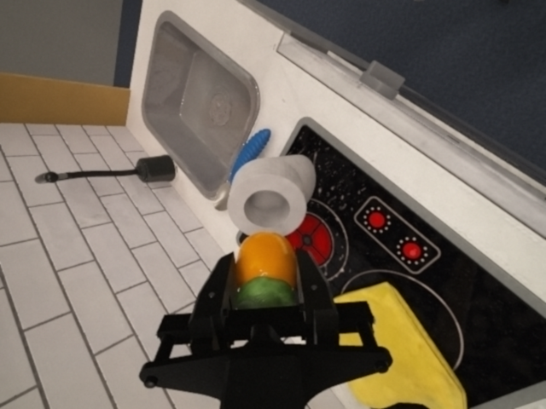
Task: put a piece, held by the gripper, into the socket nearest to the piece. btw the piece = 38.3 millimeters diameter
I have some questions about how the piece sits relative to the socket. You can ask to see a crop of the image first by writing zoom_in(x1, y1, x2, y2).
zoom_in(160, 140, 380, 360)
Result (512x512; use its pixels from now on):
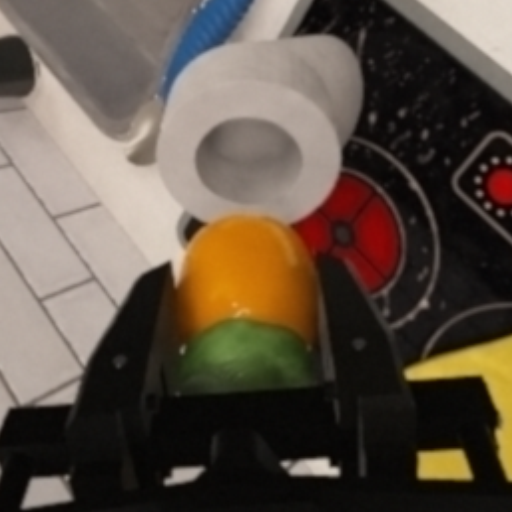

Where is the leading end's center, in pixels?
(248, 244)

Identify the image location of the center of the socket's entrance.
(248, 162)

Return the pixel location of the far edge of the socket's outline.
(247, 204)

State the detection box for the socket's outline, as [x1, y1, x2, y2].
[194, 117, 302, 204]

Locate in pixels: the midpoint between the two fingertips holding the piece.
(246, 290)

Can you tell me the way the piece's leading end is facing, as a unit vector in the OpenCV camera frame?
[-0.01, -0.67, 0.74]

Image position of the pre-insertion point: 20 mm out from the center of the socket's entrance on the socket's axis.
(247, 195)

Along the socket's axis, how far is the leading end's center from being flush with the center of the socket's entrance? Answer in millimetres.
56.3 mm

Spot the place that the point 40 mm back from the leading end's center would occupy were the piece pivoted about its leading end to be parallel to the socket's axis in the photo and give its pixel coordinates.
(244, 356)

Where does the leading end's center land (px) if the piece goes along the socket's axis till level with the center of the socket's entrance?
(251, 140)

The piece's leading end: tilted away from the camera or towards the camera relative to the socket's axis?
Towards

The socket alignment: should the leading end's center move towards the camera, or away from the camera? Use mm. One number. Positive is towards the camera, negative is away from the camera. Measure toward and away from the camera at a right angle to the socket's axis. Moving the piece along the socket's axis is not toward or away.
-10.1
